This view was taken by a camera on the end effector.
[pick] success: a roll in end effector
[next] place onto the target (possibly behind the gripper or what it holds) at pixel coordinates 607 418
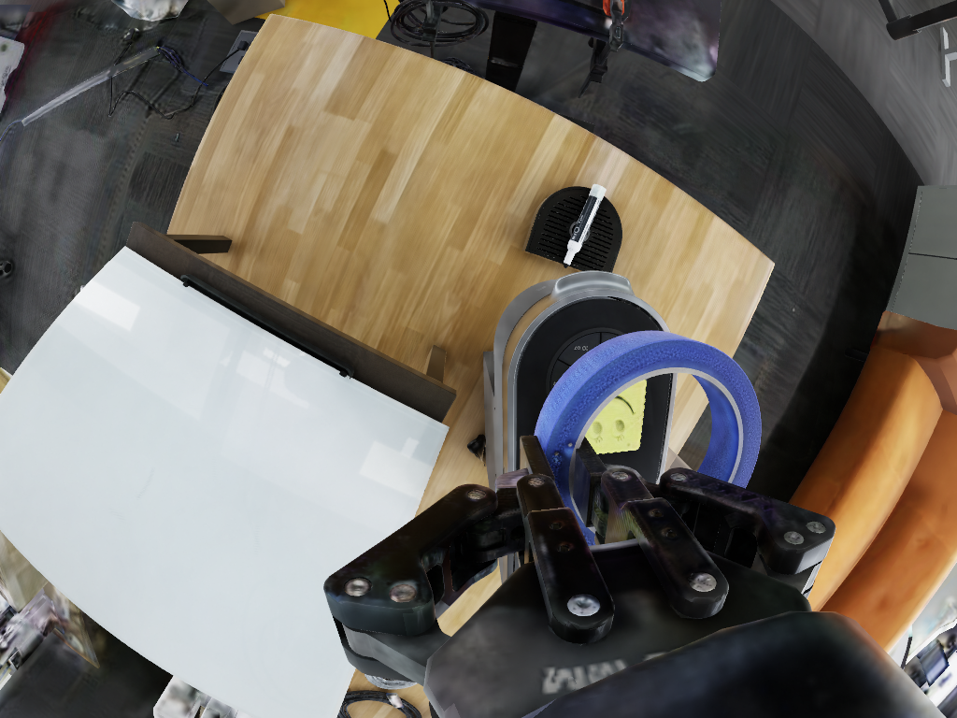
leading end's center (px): x=641, y=442
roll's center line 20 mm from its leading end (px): x=659, y=460
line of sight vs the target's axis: 30°
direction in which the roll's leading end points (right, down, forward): [-0.02, -0.20, 0.98]
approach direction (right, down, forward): [-0.04, -0.25, 0.97]
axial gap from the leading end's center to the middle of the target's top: 68.5 mm
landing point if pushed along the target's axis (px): x=597, y=394
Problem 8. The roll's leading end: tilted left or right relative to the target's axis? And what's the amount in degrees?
right, 1°
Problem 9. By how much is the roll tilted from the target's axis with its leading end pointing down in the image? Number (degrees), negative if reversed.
3
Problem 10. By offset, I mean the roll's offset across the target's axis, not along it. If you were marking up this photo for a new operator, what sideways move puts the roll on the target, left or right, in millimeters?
Right, 8.5 mm
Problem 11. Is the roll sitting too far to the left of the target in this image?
Yes
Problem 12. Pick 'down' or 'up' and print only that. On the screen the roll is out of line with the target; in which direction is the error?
up
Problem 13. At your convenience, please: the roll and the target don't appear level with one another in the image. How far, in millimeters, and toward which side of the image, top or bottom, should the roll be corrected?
Toward the bottom, 16.3 mm
